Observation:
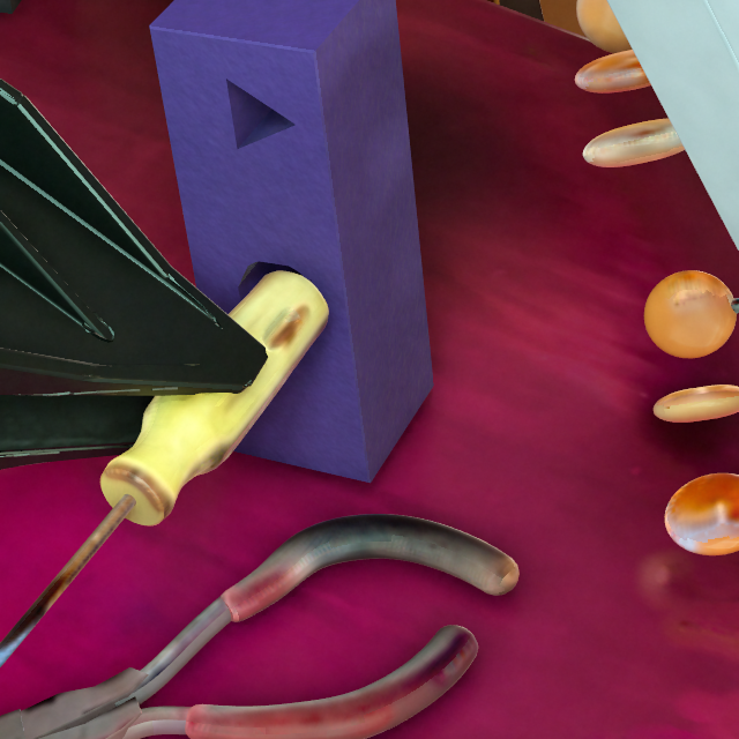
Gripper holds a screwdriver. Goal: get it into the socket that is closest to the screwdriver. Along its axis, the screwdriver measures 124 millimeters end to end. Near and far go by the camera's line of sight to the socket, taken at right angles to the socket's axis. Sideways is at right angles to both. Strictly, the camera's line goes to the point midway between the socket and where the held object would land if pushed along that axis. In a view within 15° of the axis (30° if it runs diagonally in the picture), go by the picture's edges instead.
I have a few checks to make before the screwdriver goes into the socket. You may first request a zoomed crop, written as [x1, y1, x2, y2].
[130, 220, 430, 520]
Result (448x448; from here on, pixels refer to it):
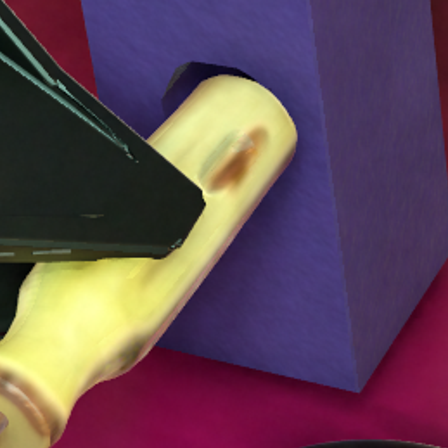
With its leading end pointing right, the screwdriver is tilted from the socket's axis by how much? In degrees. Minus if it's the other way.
2
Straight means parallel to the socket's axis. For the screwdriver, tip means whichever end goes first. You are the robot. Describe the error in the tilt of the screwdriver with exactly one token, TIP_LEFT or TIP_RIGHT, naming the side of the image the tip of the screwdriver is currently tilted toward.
TIP_RIGHT
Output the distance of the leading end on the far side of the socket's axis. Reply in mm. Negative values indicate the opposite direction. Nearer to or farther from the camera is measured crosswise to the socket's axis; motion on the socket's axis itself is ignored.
-5.2
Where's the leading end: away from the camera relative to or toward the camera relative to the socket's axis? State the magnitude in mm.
5.2 mm toward
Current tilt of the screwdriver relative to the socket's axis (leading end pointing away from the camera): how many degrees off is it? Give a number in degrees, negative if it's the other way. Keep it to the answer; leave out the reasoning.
-5
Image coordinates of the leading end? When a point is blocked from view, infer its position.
[249, 117]
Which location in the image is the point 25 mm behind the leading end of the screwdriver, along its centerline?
[161, 223]
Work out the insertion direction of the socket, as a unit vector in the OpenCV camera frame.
[0.41, -0.60, 0.69]
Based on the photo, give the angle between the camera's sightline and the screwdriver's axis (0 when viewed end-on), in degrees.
51
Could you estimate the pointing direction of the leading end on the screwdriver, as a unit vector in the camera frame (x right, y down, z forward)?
[0.48, -0.62, 0.62]
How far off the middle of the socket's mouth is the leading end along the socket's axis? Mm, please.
1.7 mm
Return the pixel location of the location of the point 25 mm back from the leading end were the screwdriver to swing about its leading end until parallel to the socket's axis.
[172, 220]
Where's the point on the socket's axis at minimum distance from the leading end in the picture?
[219, 125]
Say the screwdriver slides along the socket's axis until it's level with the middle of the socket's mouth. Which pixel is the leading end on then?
[254, 111]
